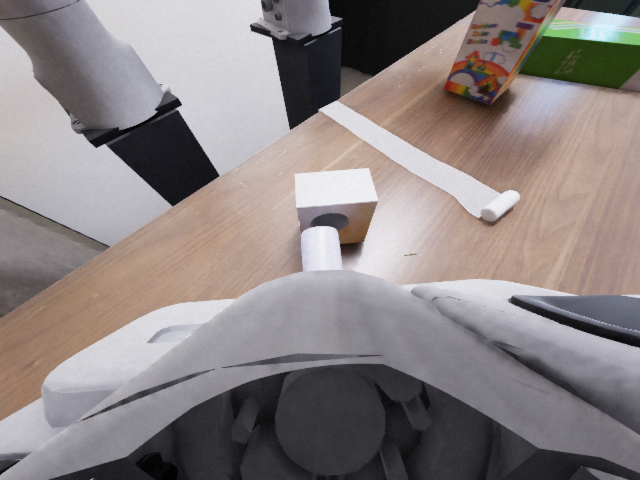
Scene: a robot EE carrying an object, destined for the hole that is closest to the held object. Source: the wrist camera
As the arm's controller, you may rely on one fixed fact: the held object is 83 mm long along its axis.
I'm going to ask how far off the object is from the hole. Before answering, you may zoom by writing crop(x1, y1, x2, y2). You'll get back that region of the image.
crop(260, 200, 380, 320)
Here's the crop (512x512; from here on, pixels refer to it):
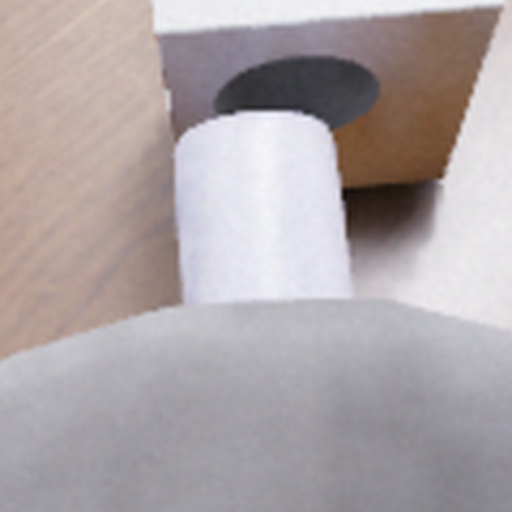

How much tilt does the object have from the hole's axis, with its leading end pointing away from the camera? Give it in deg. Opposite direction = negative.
-5

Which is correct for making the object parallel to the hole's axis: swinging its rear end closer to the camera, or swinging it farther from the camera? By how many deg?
Closer, 5°

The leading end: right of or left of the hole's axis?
Left

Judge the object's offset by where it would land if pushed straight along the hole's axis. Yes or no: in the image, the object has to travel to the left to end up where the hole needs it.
No

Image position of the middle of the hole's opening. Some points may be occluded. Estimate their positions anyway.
(297, 100)

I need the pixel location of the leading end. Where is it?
(253, 141)

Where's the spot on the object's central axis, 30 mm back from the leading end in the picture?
(265, 270)

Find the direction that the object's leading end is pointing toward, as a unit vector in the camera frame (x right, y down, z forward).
[-0.09, -0.90, 0.42]

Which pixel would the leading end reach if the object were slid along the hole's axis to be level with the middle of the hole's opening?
(249, 105)
